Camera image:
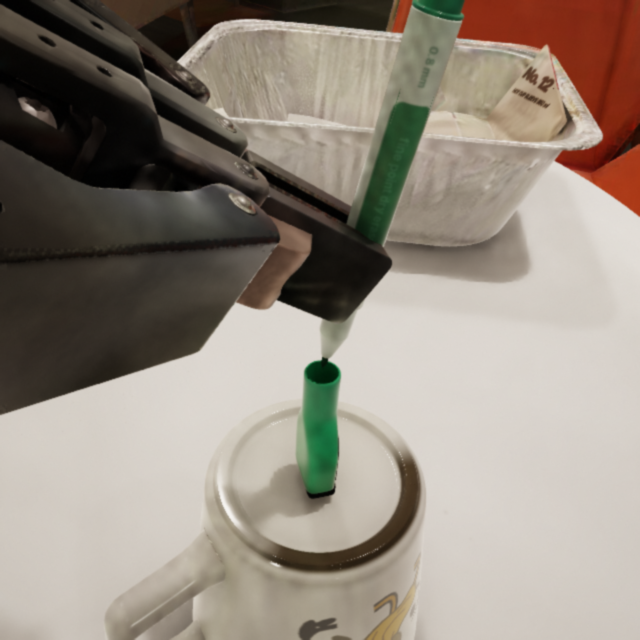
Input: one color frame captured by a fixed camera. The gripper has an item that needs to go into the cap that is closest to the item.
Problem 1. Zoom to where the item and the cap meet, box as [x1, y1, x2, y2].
[260, 320, 360, 420]
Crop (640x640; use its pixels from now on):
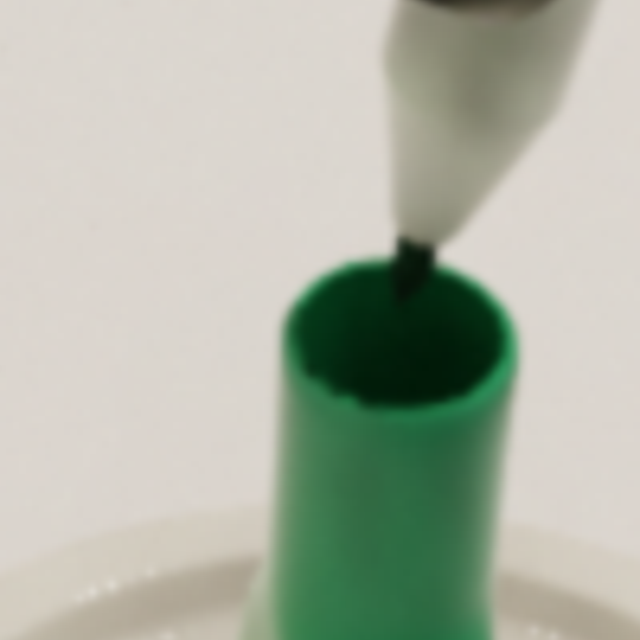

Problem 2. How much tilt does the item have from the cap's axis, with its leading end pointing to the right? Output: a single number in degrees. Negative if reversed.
-10

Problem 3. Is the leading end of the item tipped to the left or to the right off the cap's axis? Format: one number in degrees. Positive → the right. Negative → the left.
-10

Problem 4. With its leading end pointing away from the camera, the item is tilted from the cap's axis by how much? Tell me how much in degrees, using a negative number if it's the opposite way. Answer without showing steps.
-1
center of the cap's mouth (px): (400, 334)
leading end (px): (398, 306)
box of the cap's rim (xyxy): [295, 262, 504, 408]
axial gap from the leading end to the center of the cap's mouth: 1.4 mm
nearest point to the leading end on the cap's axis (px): (402, 310)
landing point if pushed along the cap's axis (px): (396, 330)
